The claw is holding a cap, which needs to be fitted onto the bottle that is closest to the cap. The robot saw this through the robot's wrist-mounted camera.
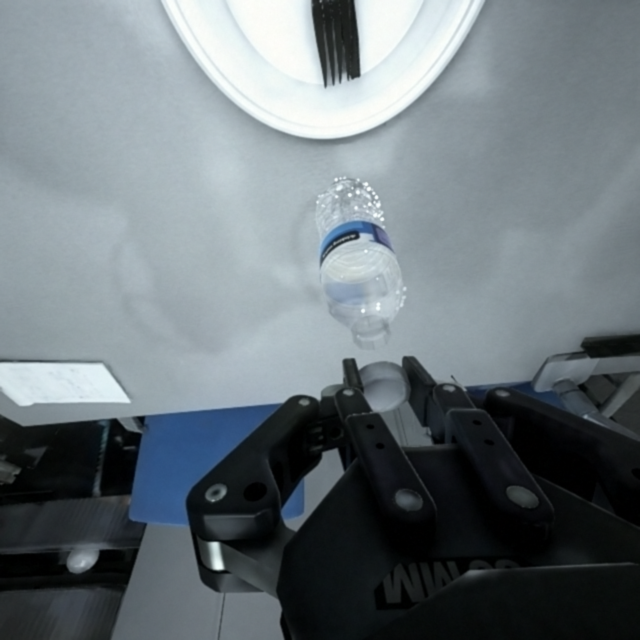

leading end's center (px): [379, 378]
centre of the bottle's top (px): [372, 338]
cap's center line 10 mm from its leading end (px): [382, 393]
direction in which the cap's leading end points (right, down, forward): [-0.02, -0.63, 0.78]
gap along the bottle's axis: 31.3 mm
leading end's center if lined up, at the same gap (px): [380, 380]
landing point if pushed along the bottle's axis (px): [371, 336]
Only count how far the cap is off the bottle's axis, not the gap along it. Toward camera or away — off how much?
2.6 mm toward the camera.
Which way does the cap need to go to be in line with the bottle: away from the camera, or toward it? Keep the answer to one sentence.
It needs to go away from the camera.
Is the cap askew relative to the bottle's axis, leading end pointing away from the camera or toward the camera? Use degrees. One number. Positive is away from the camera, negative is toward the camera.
6
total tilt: 6°
